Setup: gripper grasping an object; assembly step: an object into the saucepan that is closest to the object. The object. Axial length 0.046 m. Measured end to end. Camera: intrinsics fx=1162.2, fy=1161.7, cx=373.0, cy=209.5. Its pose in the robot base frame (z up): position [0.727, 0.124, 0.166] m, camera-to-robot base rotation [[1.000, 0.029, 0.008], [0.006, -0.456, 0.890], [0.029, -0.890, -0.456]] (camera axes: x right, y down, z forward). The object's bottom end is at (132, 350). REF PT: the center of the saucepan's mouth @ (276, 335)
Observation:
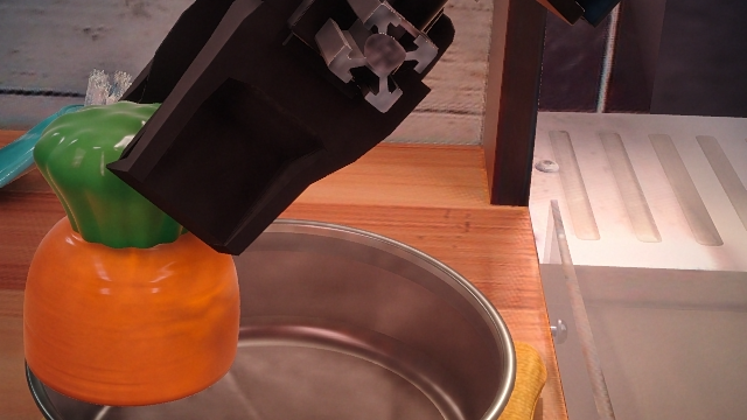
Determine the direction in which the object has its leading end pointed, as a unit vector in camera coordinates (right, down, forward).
[-0.11, 0.90, 0.41]
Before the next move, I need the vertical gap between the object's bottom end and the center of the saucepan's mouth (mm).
8 mm
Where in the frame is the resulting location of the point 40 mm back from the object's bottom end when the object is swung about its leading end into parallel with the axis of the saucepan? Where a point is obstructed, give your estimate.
(116, 148)
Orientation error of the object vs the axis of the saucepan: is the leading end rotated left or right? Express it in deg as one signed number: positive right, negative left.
-5
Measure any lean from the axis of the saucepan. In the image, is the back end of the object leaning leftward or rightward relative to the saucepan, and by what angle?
Rightward, 5°
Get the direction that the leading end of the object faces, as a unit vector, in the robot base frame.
[-0.08, -0.05, -1.00]
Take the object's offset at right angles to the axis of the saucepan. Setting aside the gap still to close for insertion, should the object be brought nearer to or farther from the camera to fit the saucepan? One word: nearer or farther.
farther
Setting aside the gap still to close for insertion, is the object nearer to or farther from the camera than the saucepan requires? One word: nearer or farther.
nearer
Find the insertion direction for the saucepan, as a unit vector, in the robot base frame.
[0.00, 0.00, -1.00]
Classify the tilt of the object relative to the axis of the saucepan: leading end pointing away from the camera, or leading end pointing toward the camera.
toward
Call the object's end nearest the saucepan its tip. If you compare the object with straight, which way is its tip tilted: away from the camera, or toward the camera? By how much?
Toward the camera, 2 degrees
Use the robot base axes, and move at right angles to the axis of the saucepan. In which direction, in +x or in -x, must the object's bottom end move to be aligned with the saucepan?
+x
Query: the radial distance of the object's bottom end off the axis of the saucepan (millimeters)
31 mm
